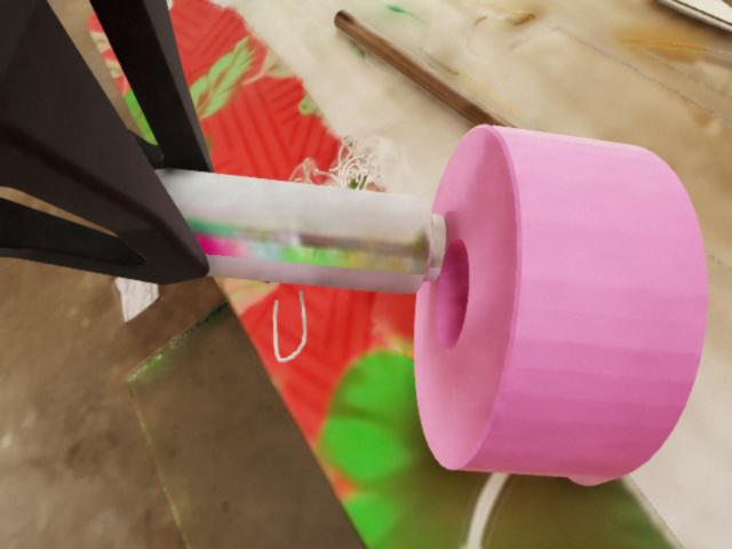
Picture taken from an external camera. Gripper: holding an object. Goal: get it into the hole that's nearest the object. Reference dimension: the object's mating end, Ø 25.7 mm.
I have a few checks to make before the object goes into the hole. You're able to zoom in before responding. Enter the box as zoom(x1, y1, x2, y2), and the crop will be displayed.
zoom(170, 0, 620, 450)
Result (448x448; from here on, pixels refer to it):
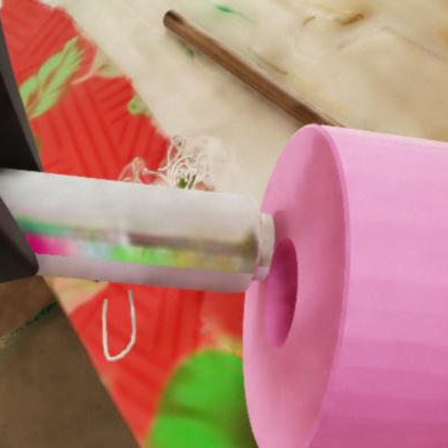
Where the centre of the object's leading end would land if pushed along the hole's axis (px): (273, 248)
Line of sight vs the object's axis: 76.4°
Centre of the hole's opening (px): (279, 293)
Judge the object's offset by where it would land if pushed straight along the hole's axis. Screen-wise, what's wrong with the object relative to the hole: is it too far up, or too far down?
It's too far up on the screen.
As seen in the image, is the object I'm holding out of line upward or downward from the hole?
upward
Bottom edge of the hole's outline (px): (273, 349)
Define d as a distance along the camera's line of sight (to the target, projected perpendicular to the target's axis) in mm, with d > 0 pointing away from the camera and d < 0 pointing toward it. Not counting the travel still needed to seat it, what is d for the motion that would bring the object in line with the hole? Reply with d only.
-11
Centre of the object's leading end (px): (265, 247)
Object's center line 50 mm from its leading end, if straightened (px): (73, 225)
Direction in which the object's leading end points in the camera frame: [0.99, 0.10, 0.11]
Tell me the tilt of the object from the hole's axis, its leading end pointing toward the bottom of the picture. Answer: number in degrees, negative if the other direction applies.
-0.5
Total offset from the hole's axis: 15 mm
